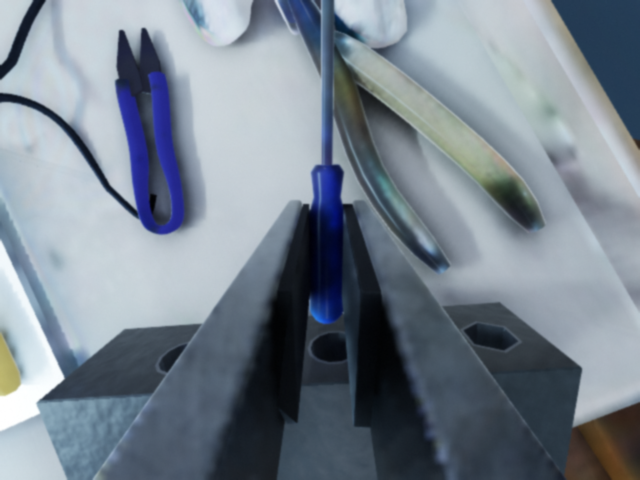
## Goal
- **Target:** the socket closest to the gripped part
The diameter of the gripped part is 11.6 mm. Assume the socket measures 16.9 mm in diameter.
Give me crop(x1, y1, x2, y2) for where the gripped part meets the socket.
crop(220, 210, 460, 450)
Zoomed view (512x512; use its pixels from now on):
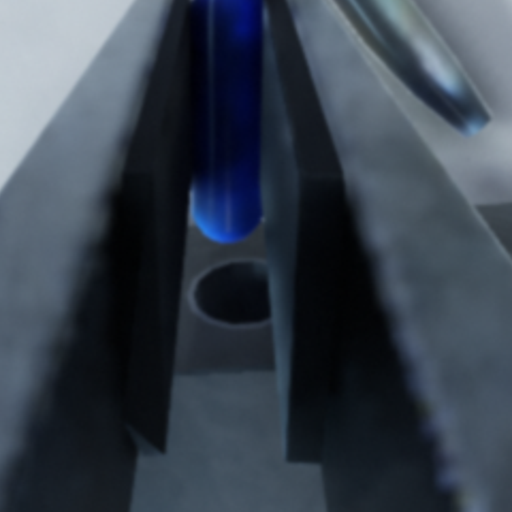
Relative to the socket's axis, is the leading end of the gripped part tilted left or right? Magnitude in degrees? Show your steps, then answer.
Leading end at (227, 227)
30 mm back along its center line: (228, 48)
If it were straight, that would be at (210, 44)
The difference has a component of 17.3 px right
At about 6.92 px/mm, that's 17.3 / 6.92 = 2.5 mm
Its back end leans asin(2.5 / 30) = 5° that way, so its leading end points left
Answer: 5° left
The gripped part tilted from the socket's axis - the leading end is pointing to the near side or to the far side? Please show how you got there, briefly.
Leading end at (227, 227)
30 mm back along its center line: (228, 48)
If it were straight, that would be at (210, 44)
The difference has a component of 3.9 px to the near side
At about 1.58 px/mm, that's 3.9 / 1.58 = 2.5 mm
Its back end leans asin(2.5 / 30) = 5° that way, so its leading end points to the far side
Answer: far side
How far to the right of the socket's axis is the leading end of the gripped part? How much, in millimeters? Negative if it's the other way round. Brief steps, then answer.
Leading end at (227, 227), socket at (244, 290)
Gap along the axis ≈ 11.9 mm
Pushed straight in, it lands at (233, 293)
Its miss has a component of 11.0 px left
Scale that way ≈ 6.09 px/mm
Offset = 11.0 / 6.09 = 1.8 mm
Answer: -1.8
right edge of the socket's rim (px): (295, 285)
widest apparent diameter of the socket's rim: 102 px
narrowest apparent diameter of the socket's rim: 62 px
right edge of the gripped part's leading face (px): (258, 227)
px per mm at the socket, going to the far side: 3.7
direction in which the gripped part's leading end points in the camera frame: [0.00, 0.94, 0.33]
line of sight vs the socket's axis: 55°
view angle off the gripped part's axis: 56°
